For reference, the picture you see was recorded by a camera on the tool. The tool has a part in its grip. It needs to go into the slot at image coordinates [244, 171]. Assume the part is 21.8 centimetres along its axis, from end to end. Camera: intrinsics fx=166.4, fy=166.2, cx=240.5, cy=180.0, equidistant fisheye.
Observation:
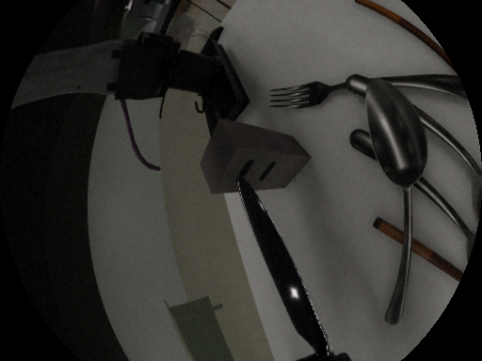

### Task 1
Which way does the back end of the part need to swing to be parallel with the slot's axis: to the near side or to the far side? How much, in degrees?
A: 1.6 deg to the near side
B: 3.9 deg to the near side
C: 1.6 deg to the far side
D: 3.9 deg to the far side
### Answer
D
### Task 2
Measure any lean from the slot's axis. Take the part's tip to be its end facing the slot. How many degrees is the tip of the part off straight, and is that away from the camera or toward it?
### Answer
3.9°, away from the camera
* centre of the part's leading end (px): (238, 175)
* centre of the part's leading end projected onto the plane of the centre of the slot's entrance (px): (235, 169)
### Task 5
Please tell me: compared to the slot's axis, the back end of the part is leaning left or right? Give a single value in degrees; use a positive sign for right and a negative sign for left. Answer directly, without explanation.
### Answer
-2.7
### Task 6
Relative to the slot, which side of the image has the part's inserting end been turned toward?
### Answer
Right
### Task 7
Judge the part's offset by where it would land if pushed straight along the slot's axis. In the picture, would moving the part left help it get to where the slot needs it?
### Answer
No
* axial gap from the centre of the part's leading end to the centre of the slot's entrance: 5.2 mm
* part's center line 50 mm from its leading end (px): (272, 248)
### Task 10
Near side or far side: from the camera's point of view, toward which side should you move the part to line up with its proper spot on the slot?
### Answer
Far side
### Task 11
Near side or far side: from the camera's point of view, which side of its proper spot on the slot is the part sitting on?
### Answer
Near side
